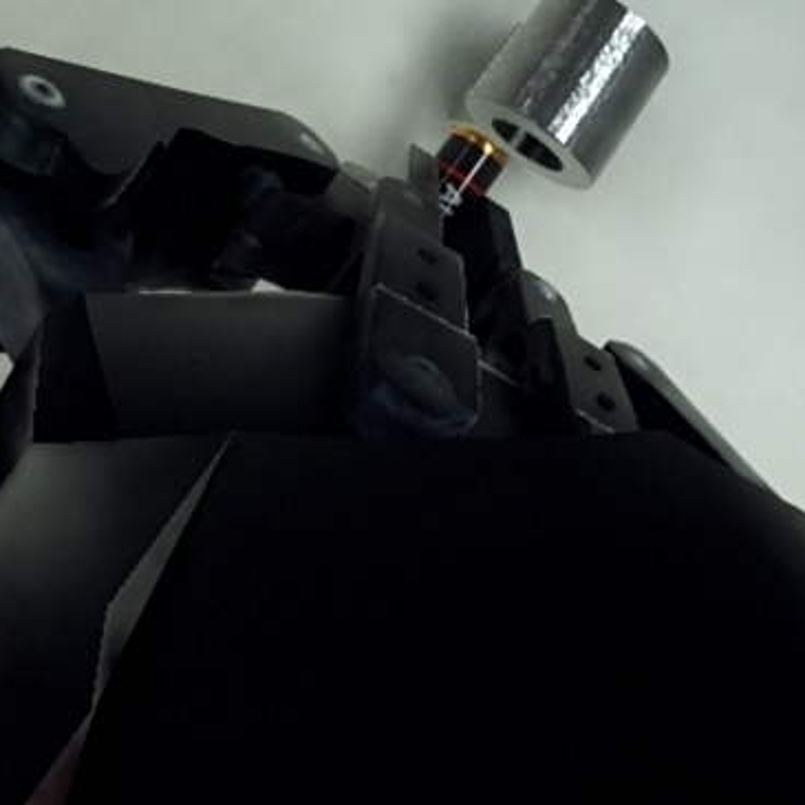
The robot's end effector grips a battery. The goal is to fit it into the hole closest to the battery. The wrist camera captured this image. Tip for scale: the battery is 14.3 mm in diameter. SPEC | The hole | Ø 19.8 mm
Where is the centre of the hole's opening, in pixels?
(527, 145)

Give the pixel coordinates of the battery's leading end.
(482, 143)

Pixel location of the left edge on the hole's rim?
(491, 120)

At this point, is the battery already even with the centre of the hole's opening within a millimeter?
no

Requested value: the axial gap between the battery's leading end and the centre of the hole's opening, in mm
6.7 mm

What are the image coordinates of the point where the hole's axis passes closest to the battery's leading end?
(510, 169)

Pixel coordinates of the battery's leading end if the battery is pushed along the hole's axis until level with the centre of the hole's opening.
(499, 119)
